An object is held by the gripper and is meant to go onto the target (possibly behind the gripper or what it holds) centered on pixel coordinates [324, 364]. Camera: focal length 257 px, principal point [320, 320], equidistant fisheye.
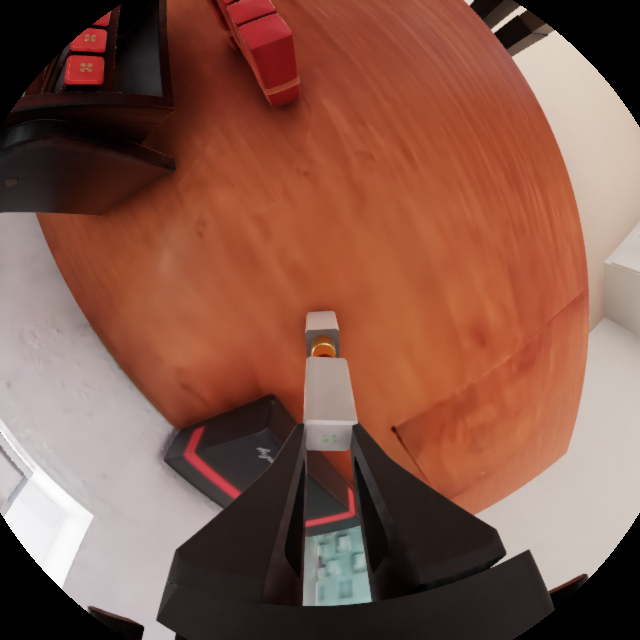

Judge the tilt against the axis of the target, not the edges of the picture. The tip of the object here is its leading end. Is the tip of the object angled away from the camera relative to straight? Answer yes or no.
no
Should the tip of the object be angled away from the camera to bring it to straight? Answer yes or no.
yes
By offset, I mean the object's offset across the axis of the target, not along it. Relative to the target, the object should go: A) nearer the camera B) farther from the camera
A
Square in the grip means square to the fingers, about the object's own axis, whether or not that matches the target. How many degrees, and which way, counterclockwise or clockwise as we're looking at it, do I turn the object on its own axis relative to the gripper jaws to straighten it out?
8 degrees counterclockwise
